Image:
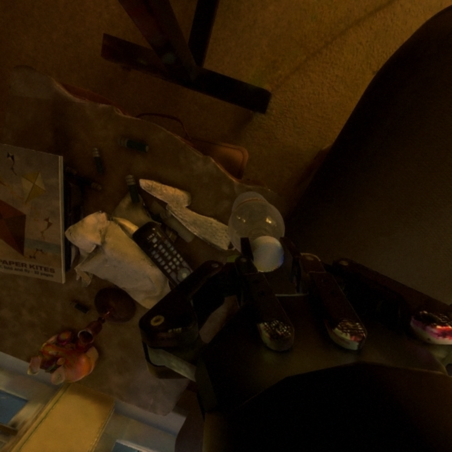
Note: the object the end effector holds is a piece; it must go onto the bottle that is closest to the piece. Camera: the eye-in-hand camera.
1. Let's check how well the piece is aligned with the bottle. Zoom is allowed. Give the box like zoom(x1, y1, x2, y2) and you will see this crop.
zoom(230, 190, 330, 290)
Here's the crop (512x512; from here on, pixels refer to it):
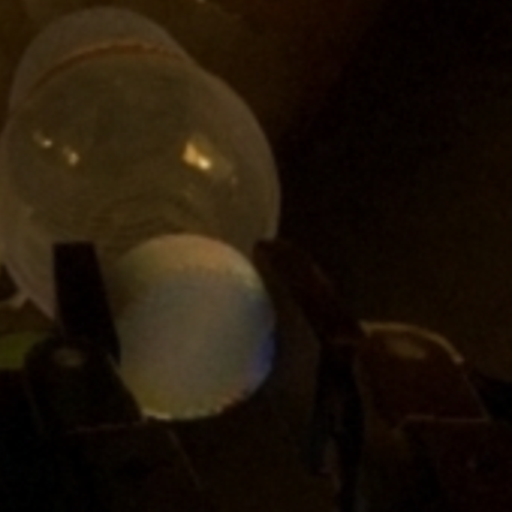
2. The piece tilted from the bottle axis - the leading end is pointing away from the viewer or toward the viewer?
toward
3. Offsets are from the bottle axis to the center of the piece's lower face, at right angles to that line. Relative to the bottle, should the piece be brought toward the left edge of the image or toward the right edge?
It should be brought toward the left edge.
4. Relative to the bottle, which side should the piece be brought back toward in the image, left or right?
Left
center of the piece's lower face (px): (176, 313)
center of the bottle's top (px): (152, 271)
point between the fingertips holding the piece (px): (172, 294)
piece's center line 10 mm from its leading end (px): (188, 345)
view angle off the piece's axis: 32 degrees
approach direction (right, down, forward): [0.06, -0.26, 0.96]
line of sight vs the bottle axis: 21 degrees
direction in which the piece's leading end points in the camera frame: [0.00, -0.40, 0.92]
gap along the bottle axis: 20.0 mm
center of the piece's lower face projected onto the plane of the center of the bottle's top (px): (163, 271)
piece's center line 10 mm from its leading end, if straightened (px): (184, 337)
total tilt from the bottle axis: 9 degrees
